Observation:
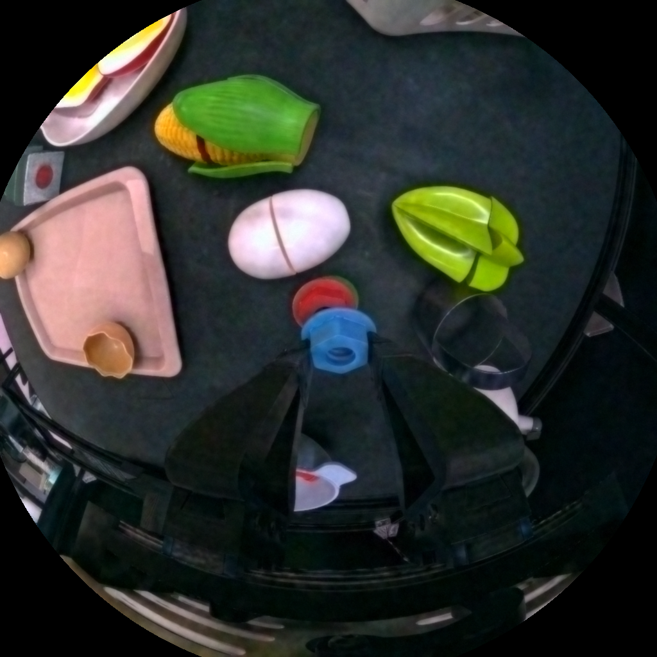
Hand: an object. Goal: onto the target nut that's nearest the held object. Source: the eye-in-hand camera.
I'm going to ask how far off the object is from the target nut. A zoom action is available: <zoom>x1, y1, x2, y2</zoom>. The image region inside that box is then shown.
<zoom>280, 260, 400, 380</zoom>
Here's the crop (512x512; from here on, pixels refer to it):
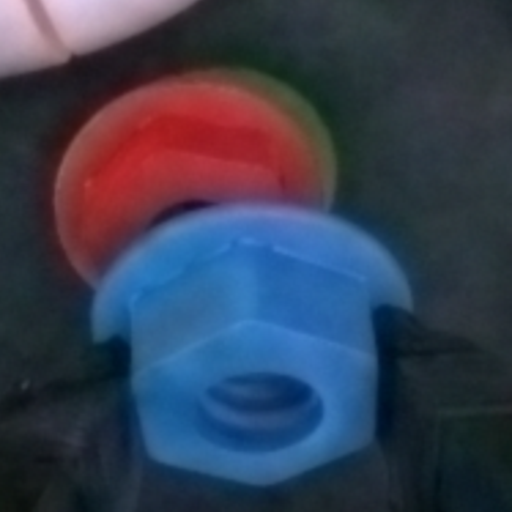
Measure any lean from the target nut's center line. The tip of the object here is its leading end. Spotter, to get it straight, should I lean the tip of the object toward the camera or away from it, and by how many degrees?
Away from the camera, 14°
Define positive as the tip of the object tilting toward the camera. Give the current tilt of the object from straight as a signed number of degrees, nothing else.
14
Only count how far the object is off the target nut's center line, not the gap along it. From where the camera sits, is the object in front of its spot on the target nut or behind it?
behind
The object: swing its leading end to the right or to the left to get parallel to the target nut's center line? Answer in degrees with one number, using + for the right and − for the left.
-5
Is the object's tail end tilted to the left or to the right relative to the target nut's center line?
left
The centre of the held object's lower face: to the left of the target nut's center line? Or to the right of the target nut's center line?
right
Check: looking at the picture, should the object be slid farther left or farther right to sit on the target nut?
Farther left
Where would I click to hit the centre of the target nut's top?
(196, 251)
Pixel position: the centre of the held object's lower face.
(251, 317)
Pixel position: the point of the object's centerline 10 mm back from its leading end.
(256, 390)
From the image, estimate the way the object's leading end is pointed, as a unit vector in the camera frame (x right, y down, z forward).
[-0.02, -0.72, 0.70]
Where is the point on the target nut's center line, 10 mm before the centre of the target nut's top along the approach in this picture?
(202, 296)
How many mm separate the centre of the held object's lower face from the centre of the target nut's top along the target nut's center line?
12.4 mm
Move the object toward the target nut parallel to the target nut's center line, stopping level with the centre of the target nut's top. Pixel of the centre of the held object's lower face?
(240, 261)
